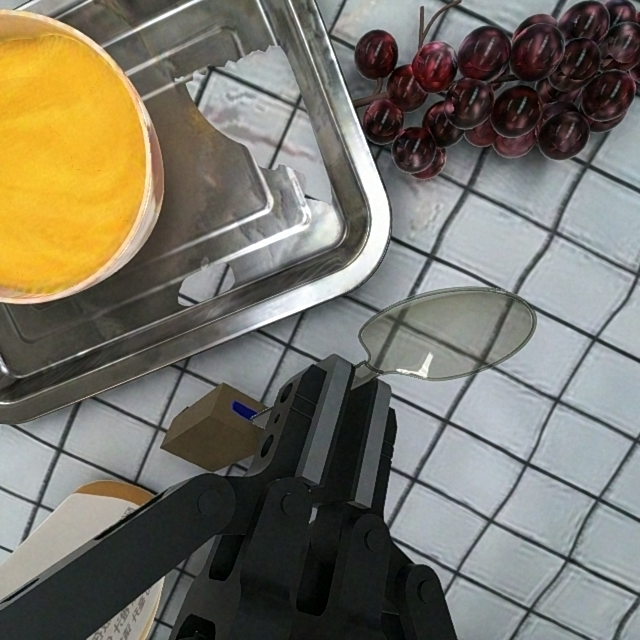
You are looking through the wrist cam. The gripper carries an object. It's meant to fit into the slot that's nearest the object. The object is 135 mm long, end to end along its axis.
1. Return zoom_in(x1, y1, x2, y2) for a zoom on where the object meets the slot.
zoom_in(220, 380, 320, 480)
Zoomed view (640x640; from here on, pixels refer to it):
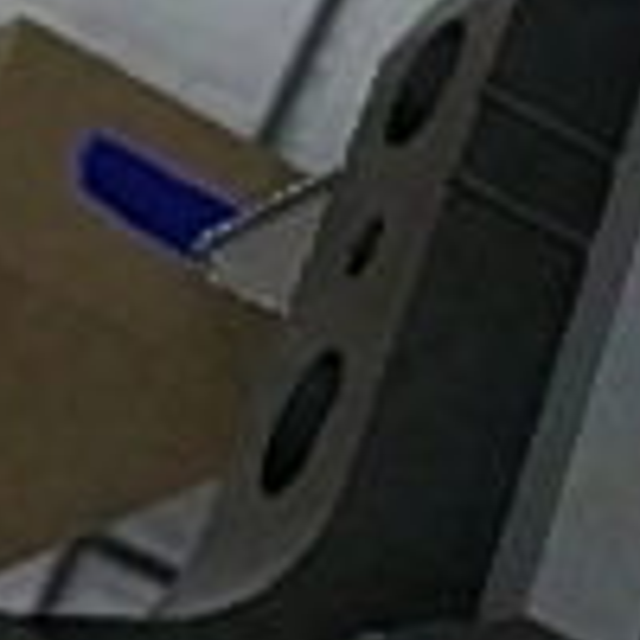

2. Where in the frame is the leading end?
(242, 289)

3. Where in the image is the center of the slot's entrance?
(168, 208)

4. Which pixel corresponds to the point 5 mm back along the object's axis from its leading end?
(271, 274)

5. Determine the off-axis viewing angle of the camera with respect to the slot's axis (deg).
33

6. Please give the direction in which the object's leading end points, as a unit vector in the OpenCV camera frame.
[-0.49, 0.38, 0.78]

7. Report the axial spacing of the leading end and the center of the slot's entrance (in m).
0.0007

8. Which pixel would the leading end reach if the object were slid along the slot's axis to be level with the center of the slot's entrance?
(237, 292)

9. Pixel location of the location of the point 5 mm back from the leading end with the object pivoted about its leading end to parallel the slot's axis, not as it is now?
(280, 269)

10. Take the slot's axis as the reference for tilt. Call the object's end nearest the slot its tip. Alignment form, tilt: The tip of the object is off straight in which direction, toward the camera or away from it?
The tip is off straight by 9° away from the camera.

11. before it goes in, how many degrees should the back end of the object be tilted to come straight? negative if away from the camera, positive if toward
-9°

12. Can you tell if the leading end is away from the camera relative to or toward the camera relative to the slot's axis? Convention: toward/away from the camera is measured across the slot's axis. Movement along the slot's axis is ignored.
Away

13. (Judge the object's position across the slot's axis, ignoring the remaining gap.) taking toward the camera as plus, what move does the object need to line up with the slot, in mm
+1.8 mm

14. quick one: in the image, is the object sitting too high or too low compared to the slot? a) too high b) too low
b
